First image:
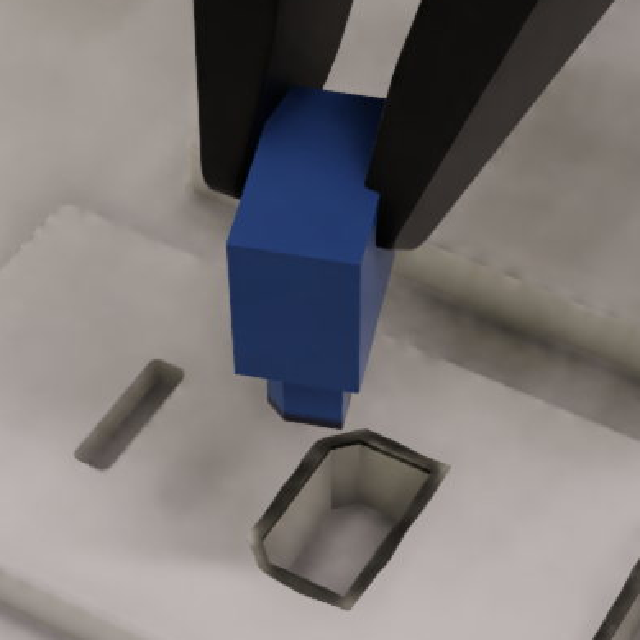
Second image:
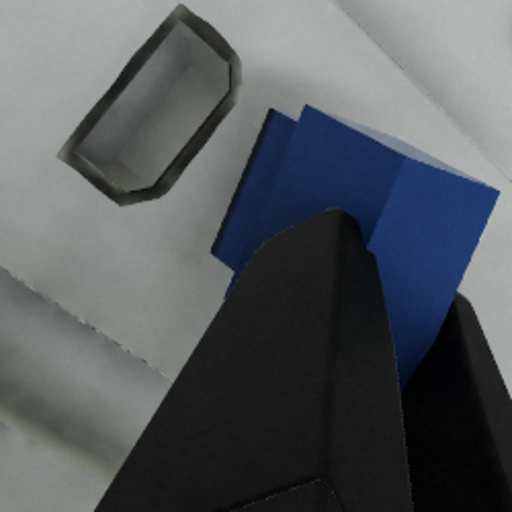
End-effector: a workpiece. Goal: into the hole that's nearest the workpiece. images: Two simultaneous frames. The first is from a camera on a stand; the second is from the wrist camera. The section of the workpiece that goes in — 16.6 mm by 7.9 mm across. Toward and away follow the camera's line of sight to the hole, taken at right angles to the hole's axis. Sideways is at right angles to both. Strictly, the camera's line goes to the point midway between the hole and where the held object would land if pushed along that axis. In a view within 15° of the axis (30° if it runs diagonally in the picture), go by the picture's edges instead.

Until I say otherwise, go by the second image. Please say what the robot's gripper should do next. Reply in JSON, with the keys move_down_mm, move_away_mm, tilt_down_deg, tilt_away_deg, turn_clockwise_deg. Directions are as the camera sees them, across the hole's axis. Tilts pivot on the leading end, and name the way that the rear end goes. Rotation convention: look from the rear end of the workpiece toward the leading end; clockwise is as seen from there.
{"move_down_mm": 0.0, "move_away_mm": -2.4, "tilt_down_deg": 1, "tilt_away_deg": 1, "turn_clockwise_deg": 18}
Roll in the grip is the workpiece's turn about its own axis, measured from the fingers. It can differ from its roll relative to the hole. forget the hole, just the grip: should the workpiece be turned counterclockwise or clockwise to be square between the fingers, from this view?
clockwise
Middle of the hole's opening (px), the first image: (342, 511)
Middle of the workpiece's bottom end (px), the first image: (320, 360)
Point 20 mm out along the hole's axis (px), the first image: (341, 389)
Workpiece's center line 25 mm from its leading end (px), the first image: (318, 179)
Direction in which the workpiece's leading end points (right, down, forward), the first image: [-0.01, 0.57, 0.82]
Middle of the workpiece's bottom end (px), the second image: (269, 190)
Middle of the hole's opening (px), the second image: (160, 113)
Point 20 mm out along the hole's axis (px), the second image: (240, 169)
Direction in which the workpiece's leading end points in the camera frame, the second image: [-0.51, -0.33, 0.79]
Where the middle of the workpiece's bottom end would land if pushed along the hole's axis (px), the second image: (175, 123)
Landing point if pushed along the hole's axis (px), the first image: (322, 504)
